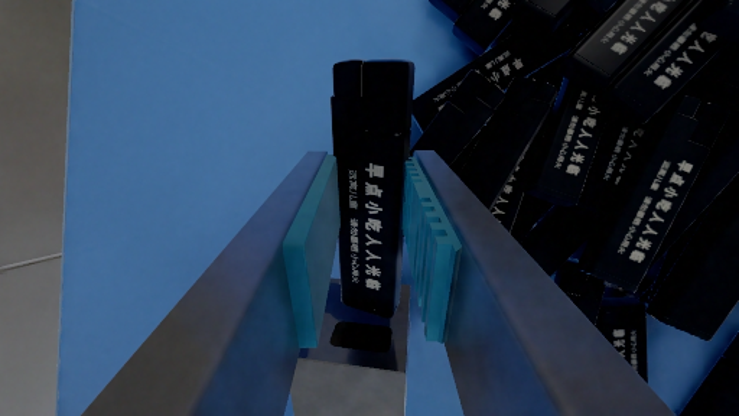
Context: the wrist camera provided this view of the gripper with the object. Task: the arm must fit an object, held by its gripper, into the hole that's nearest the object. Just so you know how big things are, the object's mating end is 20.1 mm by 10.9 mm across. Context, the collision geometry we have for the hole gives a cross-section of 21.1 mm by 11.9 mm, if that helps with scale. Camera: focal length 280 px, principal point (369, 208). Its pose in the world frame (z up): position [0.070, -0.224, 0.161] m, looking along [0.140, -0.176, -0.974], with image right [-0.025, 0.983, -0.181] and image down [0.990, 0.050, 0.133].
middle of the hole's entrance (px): (361, 335)
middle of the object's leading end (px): (370, 302)
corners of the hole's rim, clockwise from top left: (337, 320), (392, 326), (389, 353), (327, 345)
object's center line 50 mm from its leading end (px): (371, 171)
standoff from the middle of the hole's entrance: 9.3 mm
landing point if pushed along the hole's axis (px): (370, 322)
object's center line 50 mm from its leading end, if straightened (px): (368, 166)
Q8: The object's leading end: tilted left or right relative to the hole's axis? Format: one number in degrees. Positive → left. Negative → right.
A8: +1
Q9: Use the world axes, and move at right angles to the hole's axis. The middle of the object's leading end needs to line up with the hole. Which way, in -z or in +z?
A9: +z
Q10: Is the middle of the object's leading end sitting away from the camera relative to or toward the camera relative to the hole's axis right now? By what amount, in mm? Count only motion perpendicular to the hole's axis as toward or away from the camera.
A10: away, 6.3 mm
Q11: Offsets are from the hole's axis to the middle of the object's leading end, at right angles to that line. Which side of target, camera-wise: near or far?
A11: Far.
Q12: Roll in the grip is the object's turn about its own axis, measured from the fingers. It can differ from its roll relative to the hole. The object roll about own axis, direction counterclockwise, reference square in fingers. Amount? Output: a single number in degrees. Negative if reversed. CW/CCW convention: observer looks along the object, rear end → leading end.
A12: -23
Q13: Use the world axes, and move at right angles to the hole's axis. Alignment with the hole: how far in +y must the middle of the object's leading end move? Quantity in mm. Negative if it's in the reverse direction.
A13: -2.1
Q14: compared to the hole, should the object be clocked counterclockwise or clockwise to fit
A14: counterclockwise
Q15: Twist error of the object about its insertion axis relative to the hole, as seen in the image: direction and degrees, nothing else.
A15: clockwise 13°
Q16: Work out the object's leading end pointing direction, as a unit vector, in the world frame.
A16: [0.95, -0.04, -0.31]
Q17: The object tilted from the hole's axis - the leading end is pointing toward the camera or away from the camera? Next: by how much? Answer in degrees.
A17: away, 6 degrees
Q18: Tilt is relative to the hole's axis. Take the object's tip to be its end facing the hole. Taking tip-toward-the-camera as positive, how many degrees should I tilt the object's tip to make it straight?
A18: 6 degrees
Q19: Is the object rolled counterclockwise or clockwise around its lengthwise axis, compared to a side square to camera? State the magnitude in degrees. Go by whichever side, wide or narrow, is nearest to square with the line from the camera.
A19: clockwise, 22 degrees
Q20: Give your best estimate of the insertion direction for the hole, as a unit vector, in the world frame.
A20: [0.98, 0.00, -0.22]
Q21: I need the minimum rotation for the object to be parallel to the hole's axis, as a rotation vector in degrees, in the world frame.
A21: [0, -6, 2]
